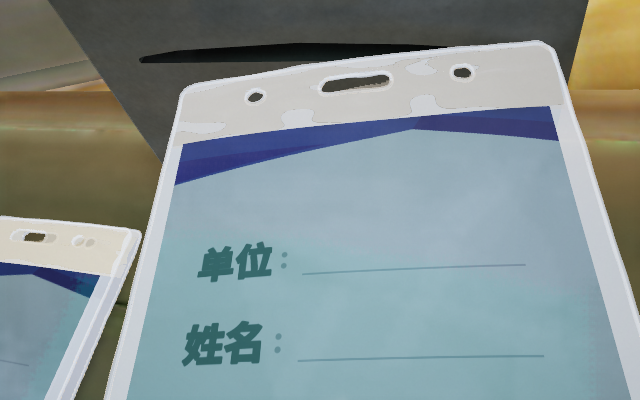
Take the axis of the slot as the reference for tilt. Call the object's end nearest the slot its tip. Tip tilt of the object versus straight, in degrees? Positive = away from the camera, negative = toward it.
+3°
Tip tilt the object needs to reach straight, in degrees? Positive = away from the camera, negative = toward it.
-3°
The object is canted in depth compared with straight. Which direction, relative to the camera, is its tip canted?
Away from the camera
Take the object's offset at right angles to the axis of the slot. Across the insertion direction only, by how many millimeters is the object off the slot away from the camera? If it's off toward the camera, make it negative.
-8.2 mm
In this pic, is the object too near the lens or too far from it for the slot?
Too near
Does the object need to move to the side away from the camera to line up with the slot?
Yes
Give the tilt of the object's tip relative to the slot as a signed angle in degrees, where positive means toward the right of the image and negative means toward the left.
-9°
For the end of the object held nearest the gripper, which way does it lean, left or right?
right
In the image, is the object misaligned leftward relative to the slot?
No
